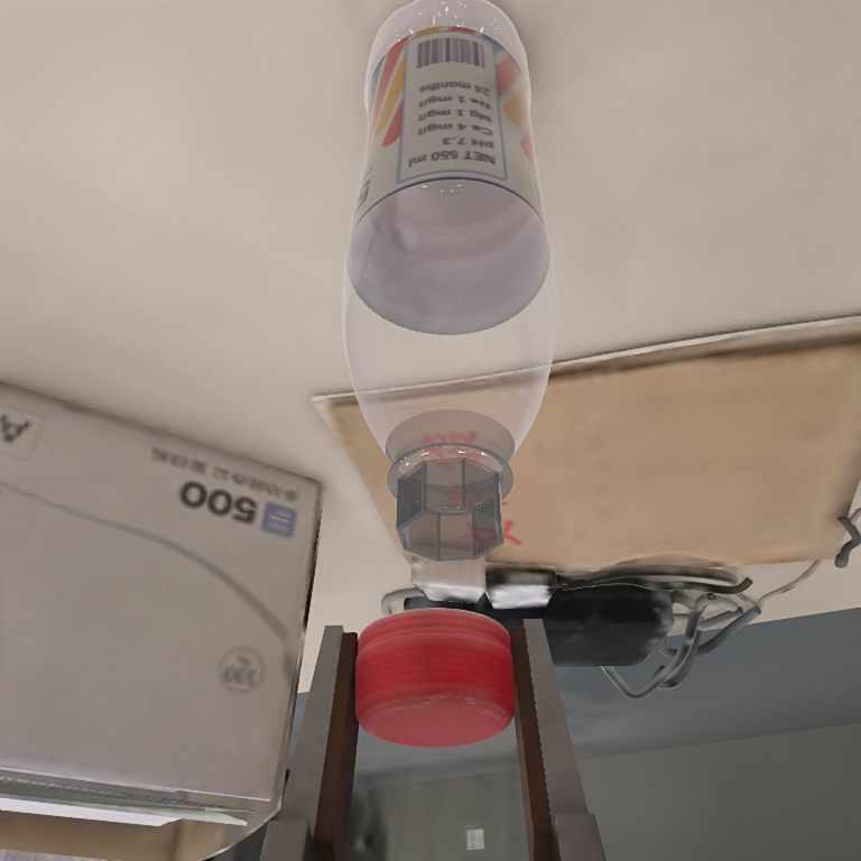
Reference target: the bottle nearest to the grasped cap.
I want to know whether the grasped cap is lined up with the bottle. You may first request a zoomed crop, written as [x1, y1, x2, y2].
[290, 400, 660, 770]
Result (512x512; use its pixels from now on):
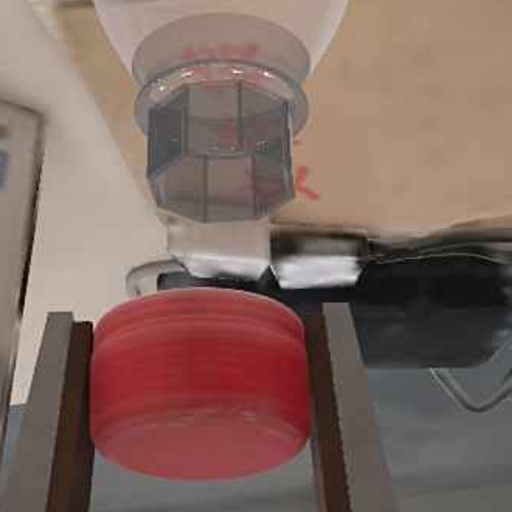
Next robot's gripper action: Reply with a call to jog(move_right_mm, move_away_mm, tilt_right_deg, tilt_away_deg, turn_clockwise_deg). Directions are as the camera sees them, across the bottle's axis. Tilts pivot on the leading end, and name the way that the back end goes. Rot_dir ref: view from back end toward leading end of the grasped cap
jog(3.8, 9.1, -1, 0, 0)
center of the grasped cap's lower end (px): [199, 331]
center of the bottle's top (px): [221, 187]
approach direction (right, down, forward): [0.01, -0.79, 0.61]
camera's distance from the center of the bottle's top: 19.4 cm
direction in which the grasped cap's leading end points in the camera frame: [-0.01, -0.79, 0.61]
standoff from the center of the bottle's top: 30 mm
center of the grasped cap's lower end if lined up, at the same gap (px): [223, 354]
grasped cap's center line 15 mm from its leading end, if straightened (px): [198, 431]
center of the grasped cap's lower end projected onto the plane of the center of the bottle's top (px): [199, 160]
